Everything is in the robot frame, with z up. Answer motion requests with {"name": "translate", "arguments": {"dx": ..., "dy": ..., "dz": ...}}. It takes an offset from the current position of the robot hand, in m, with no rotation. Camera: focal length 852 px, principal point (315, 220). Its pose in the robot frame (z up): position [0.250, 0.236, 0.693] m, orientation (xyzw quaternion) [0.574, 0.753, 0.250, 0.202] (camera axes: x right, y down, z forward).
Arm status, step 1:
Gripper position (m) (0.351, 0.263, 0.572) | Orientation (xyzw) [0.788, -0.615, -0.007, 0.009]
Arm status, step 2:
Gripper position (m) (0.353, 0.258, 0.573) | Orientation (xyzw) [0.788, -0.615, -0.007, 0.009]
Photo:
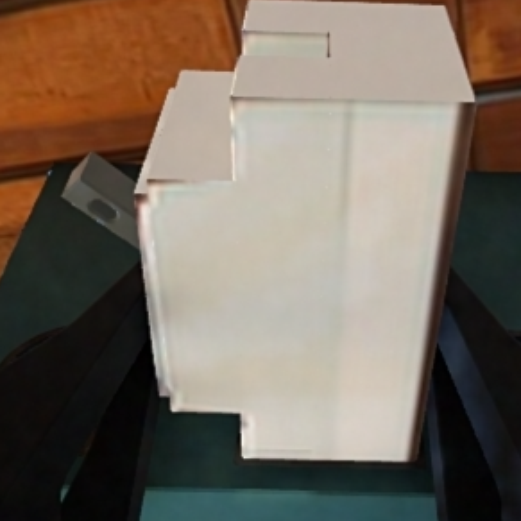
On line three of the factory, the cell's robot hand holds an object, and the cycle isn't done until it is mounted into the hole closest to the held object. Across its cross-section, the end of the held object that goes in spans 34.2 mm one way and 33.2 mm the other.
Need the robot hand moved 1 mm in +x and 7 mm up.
{"name": "translate", "arguments": {"dx": 0.001, "dy": 0.000, "dz": 0.007}}

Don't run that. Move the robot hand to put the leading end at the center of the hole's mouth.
{"name": "translate", "arguments": {"dx": 0.002, "dy": 0.001, "dz": -0.002}}
